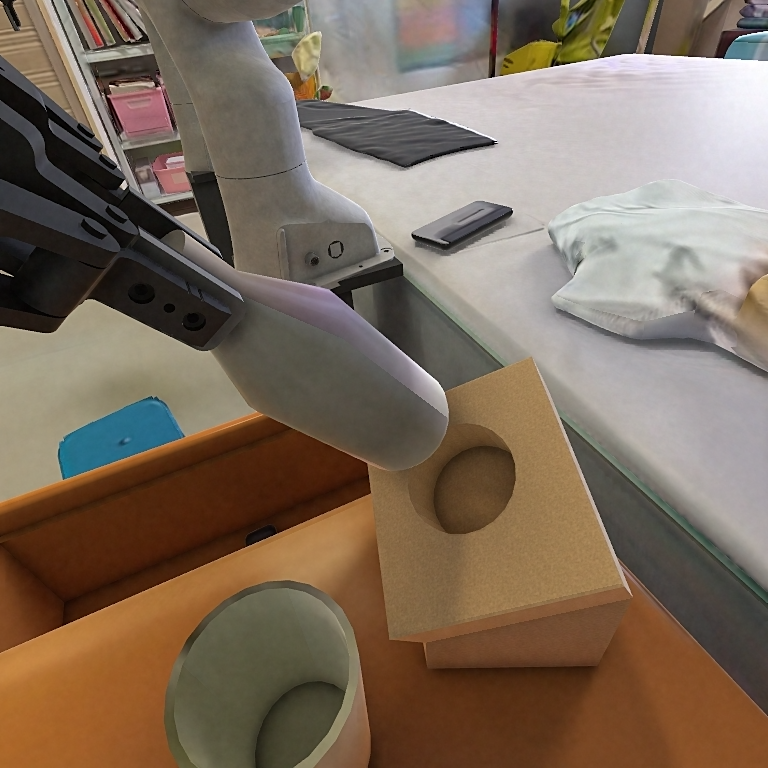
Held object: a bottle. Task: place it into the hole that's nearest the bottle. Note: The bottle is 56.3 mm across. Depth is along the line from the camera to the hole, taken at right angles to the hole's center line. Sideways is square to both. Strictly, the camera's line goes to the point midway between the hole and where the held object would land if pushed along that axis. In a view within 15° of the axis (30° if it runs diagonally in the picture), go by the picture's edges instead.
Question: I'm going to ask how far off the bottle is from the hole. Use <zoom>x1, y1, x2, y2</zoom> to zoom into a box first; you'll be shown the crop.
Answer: <zoom>230, 230, 620, 620</zoom>
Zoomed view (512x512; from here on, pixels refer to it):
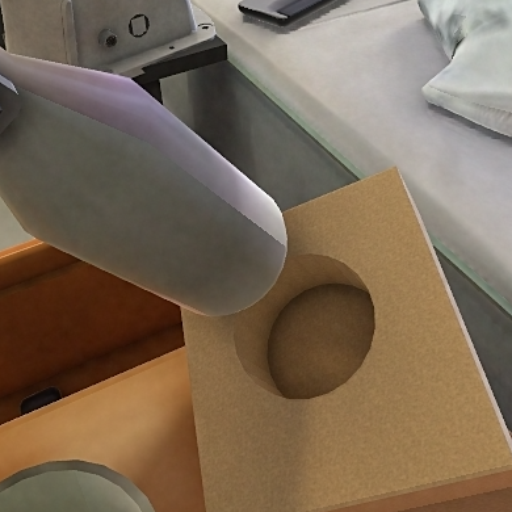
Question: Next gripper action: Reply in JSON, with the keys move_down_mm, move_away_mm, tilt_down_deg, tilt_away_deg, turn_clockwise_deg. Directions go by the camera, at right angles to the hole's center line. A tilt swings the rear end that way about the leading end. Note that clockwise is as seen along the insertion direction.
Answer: {"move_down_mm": 3.2, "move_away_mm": -33.5, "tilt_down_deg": -5, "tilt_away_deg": -1, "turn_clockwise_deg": 0}
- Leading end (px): [232, 254]
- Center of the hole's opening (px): [300, 322]
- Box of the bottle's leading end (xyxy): [181, 197, 288, 315]
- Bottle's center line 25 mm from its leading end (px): [199, 232]
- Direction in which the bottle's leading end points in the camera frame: [0.55, 0.39, 0.74]
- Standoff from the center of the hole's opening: 20 mm
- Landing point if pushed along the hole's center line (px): [252, 271]
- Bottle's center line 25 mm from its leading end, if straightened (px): [203, 229]
